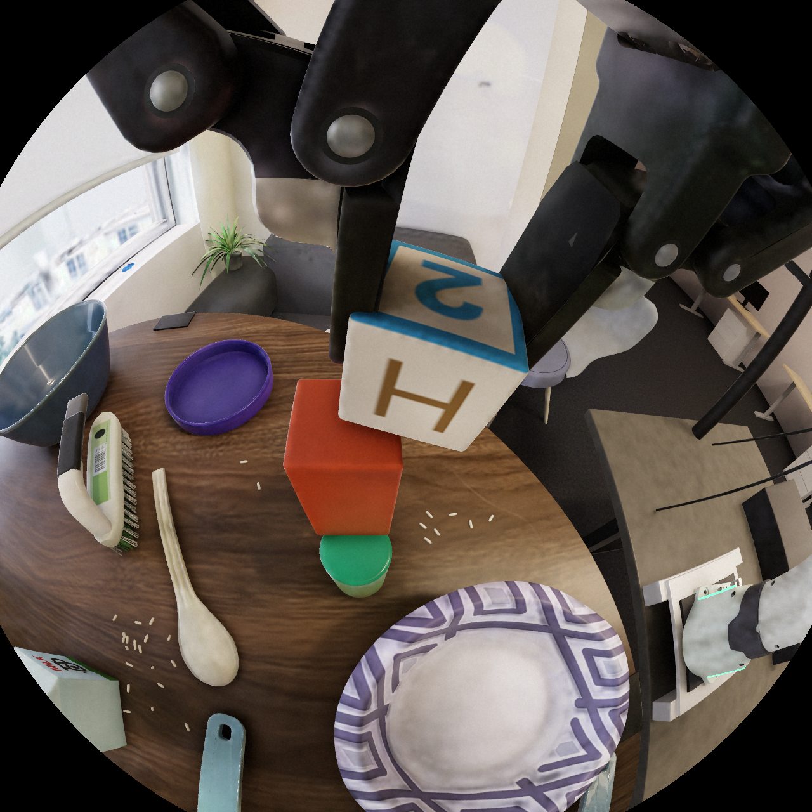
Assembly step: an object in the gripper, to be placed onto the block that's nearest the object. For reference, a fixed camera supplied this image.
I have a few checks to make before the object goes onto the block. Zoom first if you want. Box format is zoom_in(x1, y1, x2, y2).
zoom_in(220, 170, 640, 590)
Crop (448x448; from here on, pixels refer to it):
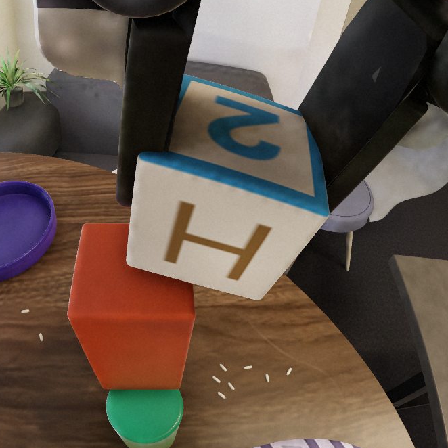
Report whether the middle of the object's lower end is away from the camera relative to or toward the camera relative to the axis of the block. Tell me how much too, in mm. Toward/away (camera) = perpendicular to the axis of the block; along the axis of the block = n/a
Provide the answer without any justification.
Away, 5 mm
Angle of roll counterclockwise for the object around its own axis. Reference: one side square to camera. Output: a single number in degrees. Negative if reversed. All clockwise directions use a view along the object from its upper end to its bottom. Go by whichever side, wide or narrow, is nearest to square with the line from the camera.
8
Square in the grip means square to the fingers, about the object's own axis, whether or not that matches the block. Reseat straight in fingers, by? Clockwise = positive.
-13°
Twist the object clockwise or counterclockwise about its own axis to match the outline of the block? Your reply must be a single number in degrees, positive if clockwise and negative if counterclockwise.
-13
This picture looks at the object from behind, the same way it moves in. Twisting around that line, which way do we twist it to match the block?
Counterclockwise.
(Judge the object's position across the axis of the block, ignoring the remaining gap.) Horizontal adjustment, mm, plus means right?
-17 mm
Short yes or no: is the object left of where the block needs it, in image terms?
No
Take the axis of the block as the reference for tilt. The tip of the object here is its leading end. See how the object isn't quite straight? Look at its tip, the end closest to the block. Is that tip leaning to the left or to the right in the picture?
Left
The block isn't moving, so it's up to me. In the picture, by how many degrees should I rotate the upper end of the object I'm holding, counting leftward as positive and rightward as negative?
7°
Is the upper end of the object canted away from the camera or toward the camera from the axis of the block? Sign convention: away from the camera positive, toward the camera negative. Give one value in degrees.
-5
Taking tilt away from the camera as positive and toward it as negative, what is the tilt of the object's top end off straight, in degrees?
-5°
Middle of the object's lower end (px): (204, 231)
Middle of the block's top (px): (132, 264)
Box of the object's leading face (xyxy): [124, 173, 266, 303]
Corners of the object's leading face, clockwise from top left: (158, 173), (266, 205), (260, 303), (124, 267)
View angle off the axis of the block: 37°
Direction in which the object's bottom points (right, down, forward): [-0.22, 0.55, 0.80]
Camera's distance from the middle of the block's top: 8.4 cm
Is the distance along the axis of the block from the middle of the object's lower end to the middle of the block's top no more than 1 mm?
No
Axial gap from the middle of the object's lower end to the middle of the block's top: 8 mm
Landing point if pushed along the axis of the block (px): (201, 252)
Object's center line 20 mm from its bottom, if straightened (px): (217, 163)
